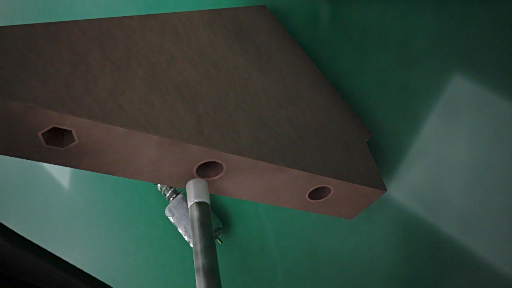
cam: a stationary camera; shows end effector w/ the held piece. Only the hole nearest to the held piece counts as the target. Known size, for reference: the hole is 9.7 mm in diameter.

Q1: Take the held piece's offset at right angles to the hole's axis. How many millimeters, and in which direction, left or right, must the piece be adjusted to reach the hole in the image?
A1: 5.2 mm, right
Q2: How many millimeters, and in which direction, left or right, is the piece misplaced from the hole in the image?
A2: 5.2 mm, left
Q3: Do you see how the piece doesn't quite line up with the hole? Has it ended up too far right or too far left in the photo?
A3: It's ended up too far left.
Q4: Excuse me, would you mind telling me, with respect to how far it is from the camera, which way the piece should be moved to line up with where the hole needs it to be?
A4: Nearer the camera
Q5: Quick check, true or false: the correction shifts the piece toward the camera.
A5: True
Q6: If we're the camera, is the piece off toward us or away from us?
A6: away from us
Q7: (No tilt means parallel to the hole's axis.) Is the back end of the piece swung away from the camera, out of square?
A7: No
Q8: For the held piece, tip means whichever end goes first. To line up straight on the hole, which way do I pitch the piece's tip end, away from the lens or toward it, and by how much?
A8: Toward the lens, 4°
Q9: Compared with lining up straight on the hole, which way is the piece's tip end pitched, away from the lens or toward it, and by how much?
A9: Away from the lens, 4°
